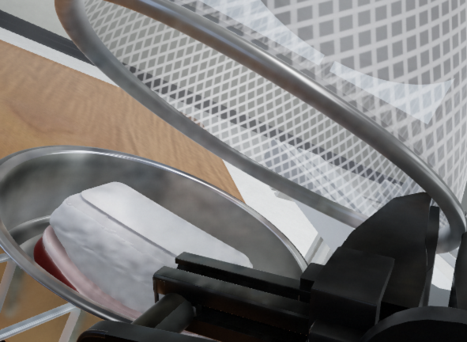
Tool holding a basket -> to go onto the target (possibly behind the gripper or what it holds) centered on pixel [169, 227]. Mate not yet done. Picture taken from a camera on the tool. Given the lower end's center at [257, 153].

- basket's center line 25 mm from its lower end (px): [303, 76]
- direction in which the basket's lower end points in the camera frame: [-0.49, 0.85, -0.20]
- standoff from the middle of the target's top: 32 mm
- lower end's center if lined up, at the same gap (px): [216, 128]
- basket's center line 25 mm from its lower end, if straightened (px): [301, 67]

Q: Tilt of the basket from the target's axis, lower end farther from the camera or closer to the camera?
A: closer

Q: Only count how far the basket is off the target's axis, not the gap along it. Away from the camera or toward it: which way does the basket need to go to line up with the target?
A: away
